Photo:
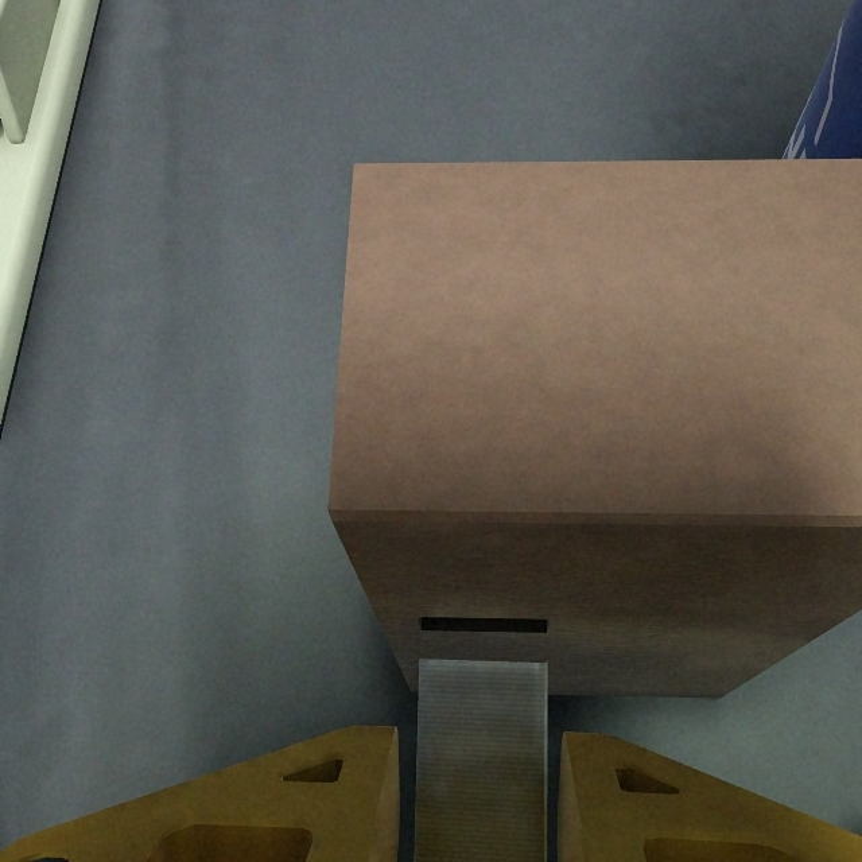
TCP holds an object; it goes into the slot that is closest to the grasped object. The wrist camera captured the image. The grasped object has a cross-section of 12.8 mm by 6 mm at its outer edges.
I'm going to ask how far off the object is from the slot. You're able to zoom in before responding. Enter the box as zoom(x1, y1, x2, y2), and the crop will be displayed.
zoom(300, 452, 710, 862)
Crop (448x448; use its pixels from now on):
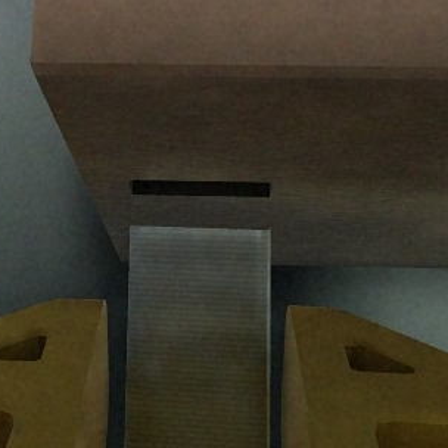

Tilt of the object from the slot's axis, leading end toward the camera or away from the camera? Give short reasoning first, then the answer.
If it were straight, the object would be seen about 80° from end-on
It's seen about 92° from end-on
Its back end leans 92 - 80 = 12° away from the camera, so its leading end points toward the camera
=> toward

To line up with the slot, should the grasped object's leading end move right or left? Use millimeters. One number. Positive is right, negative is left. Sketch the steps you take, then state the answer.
Leading end at (200, 226), slot at (200, 188)
Gap along the axis ≈ 3.5 mm
Pushed straight in, it lands at (201, 189)
Its miss has a component of 0.4 px right
Scale that way ≈ 10.44 px/mm
Offset = 0.4 / 10.44 = 0.0 mm
=> 0.0

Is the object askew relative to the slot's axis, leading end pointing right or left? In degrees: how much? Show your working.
Leading end at (200, 226)
10 mm back along its center line: (199, 337)
If it were straight, that would be at (200, 338)
The difference has a component of 0.8 px left
At about 10.89 px/mm, that's 0.8 / 10.89 = 0.1 mm
Its back end leans asin(0.1 / 10) = 1° that way, so its leading end points right
=> right, 1 degree

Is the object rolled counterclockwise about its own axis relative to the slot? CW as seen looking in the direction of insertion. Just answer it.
yes

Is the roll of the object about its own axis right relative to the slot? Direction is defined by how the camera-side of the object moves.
no

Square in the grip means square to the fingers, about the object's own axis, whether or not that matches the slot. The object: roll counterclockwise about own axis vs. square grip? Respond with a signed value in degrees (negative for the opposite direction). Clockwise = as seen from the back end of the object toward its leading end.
7

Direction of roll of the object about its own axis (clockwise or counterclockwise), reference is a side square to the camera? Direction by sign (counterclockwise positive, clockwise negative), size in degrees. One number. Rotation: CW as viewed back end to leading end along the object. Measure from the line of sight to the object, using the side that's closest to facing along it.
7

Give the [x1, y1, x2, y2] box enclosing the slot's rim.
[127, 179, 274, 197]

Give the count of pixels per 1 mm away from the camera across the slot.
2.2

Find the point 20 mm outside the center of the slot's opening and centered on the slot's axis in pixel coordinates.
(199, 415)

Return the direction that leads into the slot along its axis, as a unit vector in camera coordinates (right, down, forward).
[0.03, -0.92, 0.40]

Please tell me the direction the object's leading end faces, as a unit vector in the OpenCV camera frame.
[0.03, -0.98, 0.20]

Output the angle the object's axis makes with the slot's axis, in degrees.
12 degrees
